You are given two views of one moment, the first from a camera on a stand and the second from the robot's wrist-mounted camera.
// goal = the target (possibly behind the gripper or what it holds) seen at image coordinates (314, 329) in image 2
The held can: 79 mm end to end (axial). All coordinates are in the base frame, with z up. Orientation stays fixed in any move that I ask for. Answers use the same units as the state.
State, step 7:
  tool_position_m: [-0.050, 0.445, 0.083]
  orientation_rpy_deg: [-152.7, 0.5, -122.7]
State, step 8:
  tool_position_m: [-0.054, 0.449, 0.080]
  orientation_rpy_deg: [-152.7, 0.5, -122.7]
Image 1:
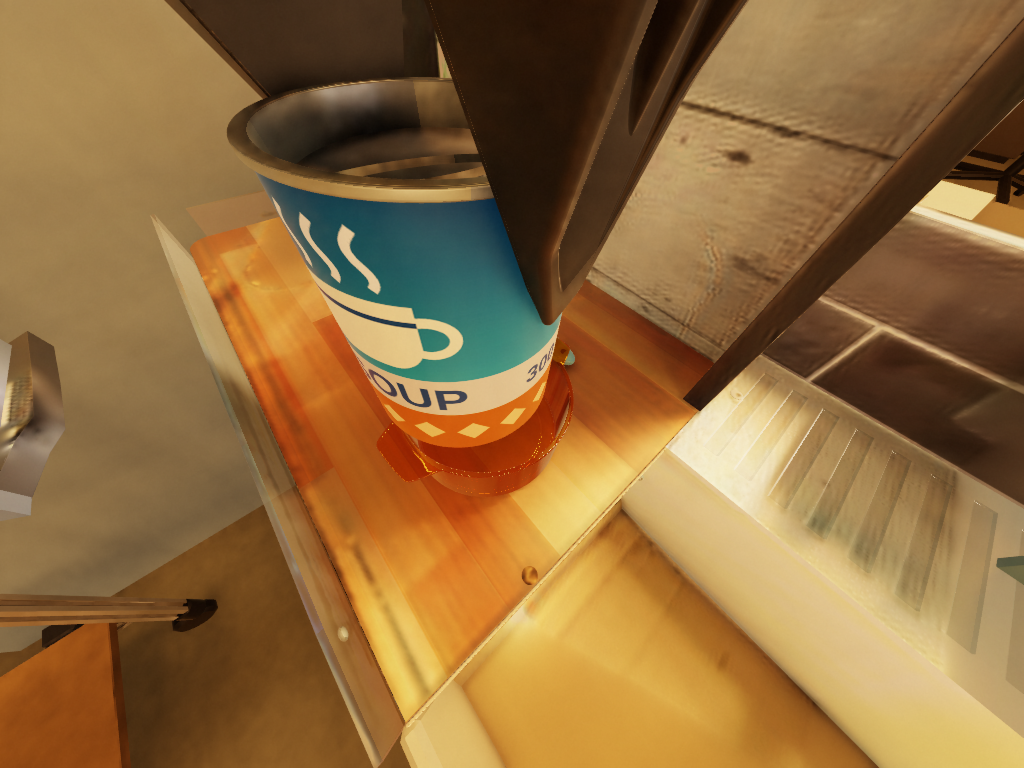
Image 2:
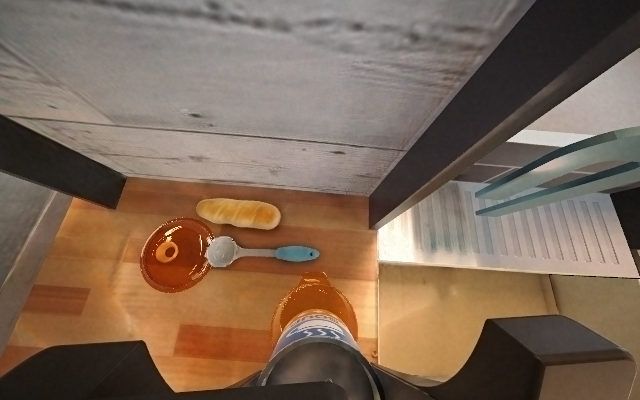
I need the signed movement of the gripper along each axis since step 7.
[-0.004, 0.004, -0.003]
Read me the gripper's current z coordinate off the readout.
0.080 m
